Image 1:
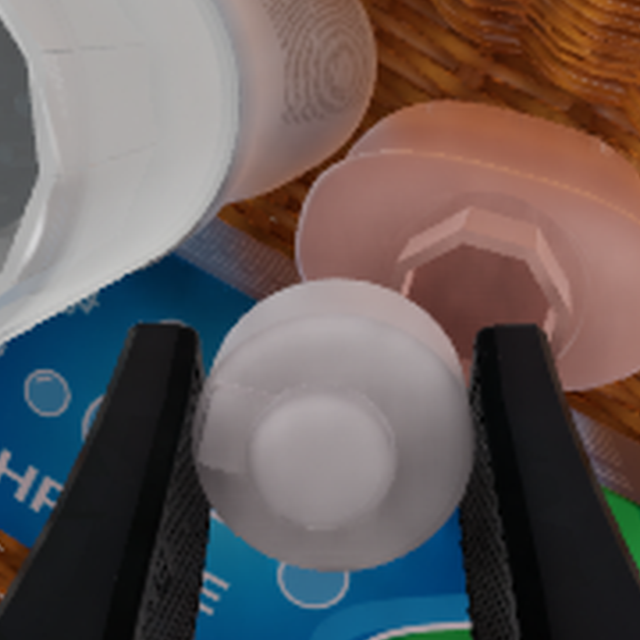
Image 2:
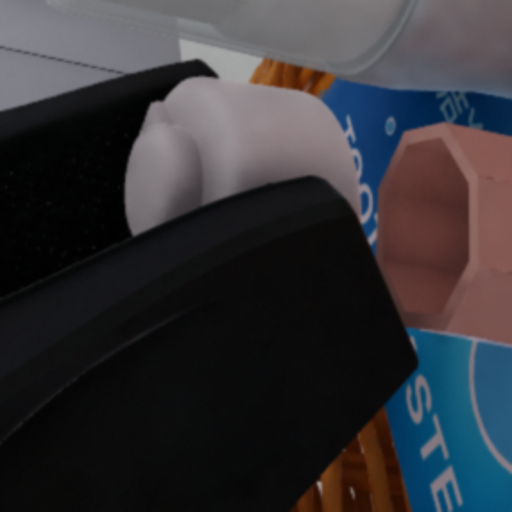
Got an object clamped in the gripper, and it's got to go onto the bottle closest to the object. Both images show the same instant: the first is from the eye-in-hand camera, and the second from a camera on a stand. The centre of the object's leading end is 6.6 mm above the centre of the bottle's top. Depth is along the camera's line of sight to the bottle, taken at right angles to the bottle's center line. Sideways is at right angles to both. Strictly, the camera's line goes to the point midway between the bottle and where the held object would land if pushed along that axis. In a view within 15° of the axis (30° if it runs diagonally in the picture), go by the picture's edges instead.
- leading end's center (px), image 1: (337, 397)
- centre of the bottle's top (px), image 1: (473, 325)
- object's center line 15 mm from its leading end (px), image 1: (332, 454)
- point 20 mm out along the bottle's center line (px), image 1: (458, 386)
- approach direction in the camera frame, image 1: [0.18, -0.03, 0.98]
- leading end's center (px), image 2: (300, 208)
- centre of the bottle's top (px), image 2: (423, 225)
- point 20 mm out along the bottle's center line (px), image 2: (230, 186)
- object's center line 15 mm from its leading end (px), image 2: (176, 194)
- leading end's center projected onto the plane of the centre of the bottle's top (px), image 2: (355, 220)
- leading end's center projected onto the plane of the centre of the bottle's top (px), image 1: (348, 377)
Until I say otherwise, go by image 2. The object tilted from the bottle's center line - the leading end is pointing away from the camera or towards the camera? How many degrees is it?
away, 7°
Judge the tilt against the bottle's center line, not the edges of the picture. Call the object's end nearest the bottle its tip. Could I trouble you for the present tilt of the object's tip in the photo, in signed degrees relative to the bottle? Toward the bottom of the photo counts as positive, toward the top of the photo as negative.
-4°
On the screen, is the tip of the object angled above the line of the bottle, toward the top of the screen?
Yes
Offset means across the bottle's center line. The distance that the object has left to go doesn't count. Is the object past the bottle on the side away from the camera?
Yes
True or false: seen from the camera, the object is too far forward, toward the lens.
False
